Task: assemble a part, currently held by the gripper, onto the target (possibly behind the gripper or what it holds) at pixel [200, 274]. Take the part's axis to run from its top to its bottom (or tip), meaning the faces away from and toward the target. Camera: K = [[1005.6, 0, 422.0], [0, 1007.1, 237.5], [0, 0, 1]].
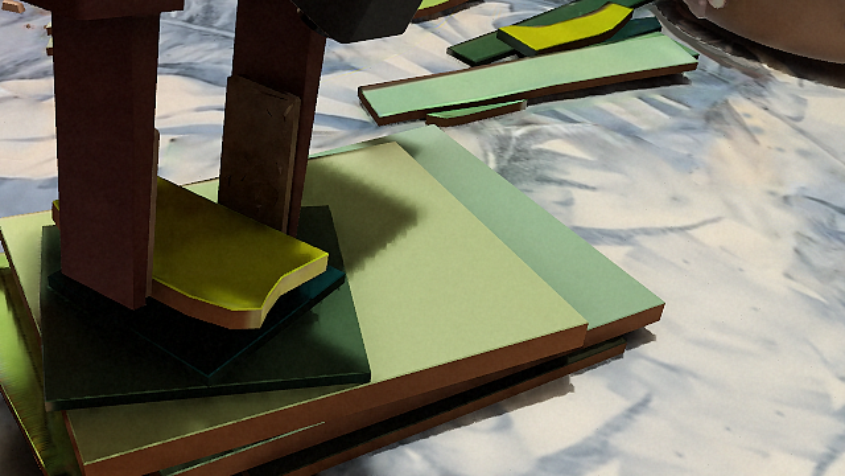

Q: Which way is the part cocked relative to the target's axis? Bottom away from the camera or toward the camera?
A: Toward
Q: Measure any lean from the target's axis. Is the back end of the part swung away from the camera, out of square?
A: Yes
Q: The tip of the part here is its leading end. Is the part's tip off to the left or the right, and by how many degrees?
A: The left, 7°
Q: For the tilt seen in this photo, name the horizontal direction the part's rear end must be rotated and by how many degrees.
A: Left, 7°
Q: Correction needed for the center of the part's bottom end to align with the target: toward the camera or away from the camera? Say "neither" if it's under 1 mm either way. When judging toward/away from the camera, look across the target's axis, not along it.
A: Away
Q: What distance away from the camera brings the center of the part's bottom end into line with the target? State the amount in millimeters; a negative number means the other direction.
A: 7.7
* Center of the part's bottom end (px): (187, 255)
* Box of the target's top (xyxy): [45, 191, 346, 379]
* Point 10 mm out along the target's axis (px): (198, 243)
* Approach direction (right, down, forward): [-0.10, 0.80, 0.60]
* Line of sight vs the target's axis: 51 degrees
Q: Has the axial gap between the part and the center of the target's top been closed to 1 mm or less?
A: No
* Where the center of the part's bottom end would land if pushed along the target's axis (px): (188, 294)
